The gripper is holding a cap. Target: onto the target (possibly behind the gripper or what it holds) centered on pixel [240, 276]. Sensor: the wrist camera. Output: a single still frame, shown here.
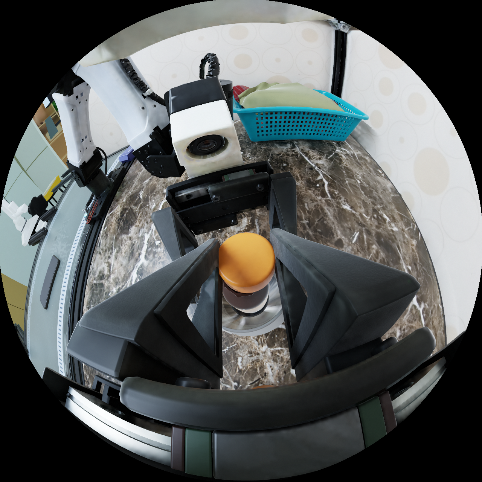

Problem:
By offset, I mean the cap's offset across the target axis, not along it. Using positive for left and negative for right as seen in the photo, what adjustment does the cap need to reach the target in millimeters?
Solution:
+6 mm
